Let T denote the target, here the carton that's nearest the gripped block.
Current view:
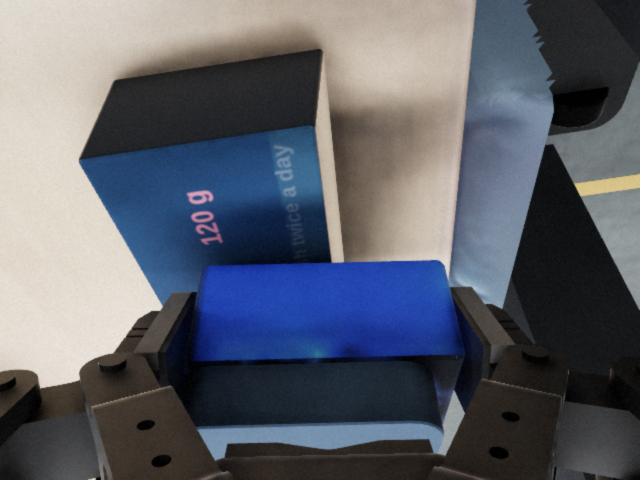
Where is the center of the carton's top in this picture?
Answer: (260, 328)
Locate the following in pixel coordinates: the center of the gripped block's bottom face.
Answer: (321, 331)
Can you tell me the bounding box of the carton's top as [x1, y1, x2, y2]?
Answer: [72, 124, 353, 429]
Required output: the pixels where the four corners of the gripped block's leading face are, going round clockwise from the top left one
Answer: (195, 263), (444, 257), (418, 383), (226, 388)
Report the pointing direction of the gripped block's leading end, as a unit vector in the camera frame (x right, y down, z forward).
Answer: [-0.02, -0.71, 0.70]
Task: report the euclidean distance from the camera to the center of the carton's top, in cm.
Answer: 19.0 cm
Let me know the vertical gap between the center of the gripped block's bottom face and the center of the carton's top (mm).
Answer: 10 mm
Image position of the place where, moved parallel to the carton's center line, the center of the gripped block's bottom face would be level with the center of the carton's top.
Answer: (318, 302)
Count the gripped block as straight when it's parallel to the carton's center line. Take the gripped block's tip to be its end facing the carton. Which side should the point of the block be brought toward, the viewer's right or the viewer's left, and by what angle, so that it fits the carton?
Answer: The viewer's left, 4°
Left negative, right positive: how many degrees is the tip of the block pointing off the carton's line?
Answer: 4°
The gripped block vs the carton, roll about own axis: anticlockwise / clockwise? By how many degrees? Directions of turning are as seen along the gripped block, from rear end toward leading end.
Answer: clockwise, 5°
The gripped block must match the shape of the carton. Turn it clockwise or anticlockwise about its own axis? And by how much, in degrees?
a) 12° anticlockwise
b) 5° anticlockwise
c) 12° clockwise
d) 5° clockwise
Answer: b
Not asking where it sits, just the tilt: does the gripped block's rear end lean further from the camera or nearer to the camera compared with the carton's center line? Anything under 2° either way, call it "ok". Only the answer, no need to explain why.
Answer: nearer
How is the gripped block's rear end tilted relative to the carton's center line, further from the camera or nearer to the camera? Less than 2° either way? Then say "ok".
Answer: nearer
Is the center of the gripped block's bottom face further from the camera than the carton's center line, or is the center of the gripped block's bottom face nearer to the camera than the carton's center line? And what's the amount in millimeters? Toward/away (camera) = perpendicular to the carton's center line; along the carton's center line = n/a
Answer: nearer, 13 mm
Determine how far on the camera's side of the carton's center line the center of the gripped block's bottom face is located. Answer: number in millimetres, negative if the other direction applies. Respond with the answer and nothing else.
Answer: 13
